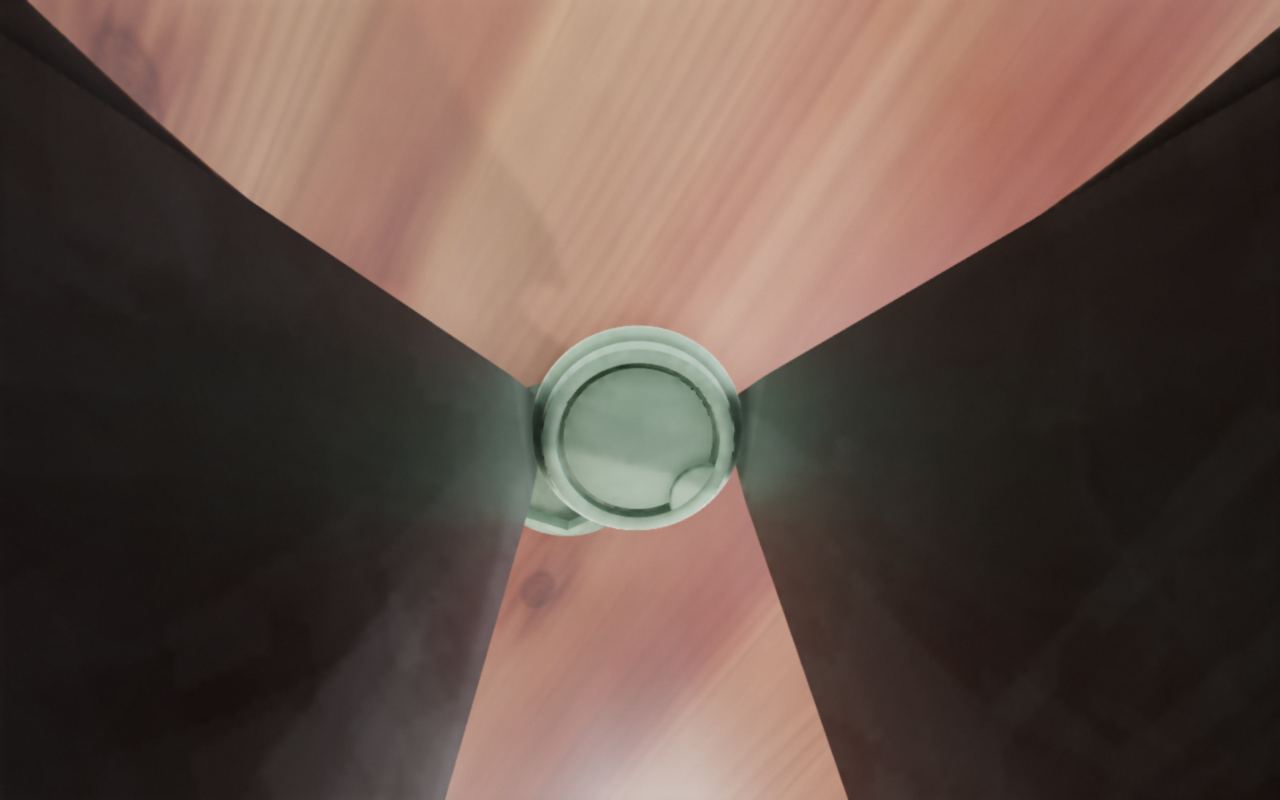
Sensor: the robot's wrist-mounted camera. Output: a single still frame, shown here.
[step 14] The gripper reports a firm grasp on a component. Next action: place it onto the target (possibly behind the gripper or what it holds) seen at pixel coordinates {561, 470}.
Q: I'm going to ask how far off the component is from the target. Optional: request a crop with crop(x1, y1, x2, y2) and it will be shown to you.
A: crop(380, 170, 880, 670)
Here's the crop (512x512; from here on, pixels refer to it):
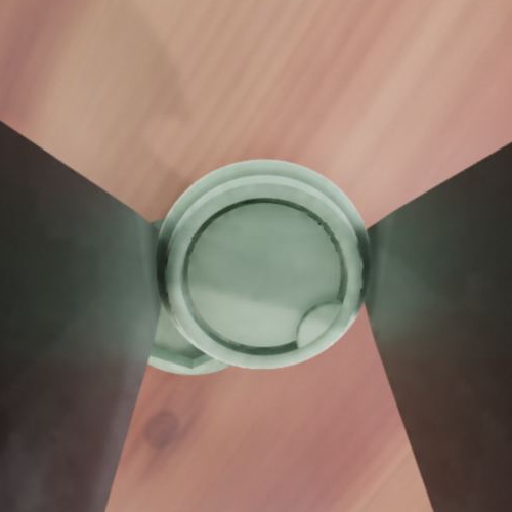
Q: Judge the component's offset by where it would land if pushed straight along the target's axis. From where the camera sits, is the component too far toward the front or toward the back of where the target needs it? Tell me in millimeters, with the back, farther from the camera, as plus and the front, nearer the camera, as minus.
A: -16.5 mm
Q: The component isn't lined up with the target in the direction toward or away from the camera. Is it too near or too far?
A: Too near
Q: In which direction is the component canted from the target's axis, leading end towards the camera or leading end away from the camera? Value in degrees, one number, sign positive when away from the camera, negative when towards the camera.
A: 2
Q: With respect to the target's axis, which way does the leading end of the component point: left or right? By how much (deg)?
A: Left, 1 degree
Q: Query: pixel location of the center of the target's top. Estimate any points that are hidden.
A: [185, 307]
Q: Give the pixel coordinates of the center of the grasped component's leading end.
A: [263, 266]
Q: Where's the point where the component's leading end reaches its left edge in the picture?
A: [156, 246]
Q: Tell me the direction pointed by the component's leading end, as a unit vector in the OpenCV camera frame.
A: [-0.03, -0.26, 0.97]
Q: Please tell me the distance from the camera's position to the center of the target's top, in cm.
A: 11.0 cm
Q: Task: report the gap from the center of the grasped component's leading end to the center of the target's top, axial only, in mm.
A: 13.9 mm
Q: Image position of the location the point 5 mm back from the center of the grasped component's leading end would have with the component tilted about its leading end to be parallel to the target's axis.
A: [263, 276]
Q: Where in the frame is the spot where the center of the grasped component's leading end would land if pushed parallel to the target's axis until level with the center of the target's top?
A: [263, 241]
